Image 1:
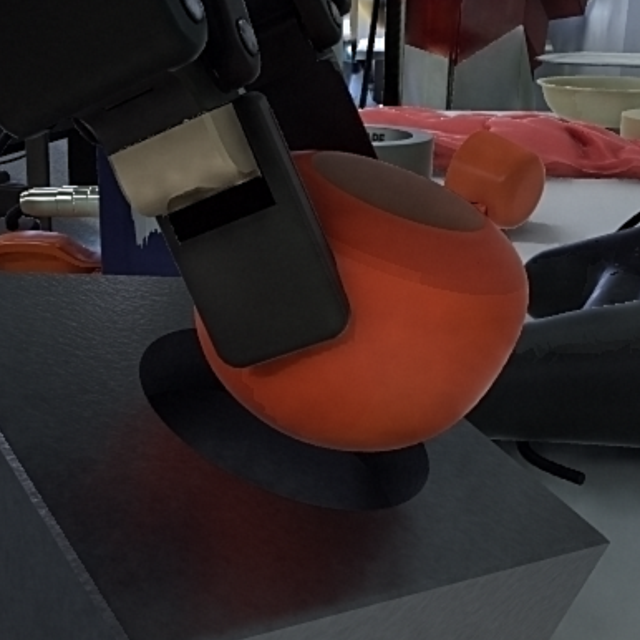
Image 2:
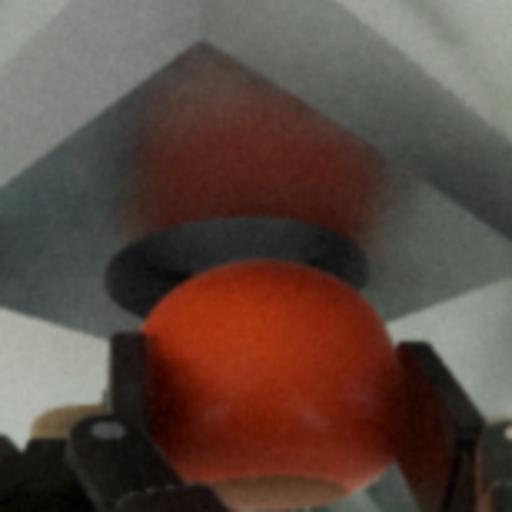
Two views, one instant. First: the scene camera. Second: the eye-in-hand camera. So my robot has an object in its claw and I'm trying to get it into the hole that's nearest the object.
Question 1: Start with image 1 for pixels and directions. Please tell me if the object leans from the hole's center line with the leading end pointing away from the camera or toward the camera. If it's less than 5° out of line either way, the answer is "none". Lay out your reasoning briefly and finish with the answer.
If it were straight, the object would be seen about 63° from end-on
It's seen about 62° from end-on
Its rear end leans 63 - 62 = 1° toward the camera, so its leading end points away from the camera
So: none

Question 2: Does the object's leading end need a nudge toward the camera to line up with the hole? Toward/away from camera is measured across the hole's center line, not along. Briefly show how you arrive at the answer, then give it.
Image 1: leading end at (308, 400), hole at (285, 408)
Image 2: leading end at (259, 292), hole at (237, 282)
Let g be the gap along the axis, d the offset away from image 1's camera, and s the offset to the right in image 1
s ≈ 3.3 mm
In image 1 it looks 3.0 mm out along the axis: 0.89 g + 0.46 d = 3.0
In image 2 it looks 4.7 mm across the axis (right is positive): 0.99 d - 0.13 s = 4.7
Solving: g = 0.7 mm, d = 5.2 mm
So: Yes

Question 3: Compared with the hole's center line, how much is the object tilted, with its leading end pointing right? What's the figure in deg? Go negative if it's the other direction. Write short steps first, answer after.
Leading end at (308, 400)
30 mm back along its center line: (365, 259)
If it were straight, that would be at (370, 260)
The difference has a component of 4.4 px left
At about 5.77 px/mm, that's 4.4 / 5.77 = 0.8 mm
Its rear end leans asin(0.8 / 30) = 2° that way, so its leading end points right
So: 2
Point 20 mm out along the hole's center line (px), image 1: (326, 314)
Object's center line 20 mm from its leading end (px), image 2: (263, 380)
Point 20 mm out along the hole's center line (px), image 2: (241, 373)
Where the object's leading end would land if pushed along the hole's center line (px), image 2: (259, 289)
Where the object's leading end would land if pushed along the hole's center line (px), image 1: (307, 403)

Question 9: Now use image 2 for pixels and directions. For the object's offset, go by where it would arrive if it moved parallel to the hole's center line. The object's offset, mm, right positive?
4.7 mm
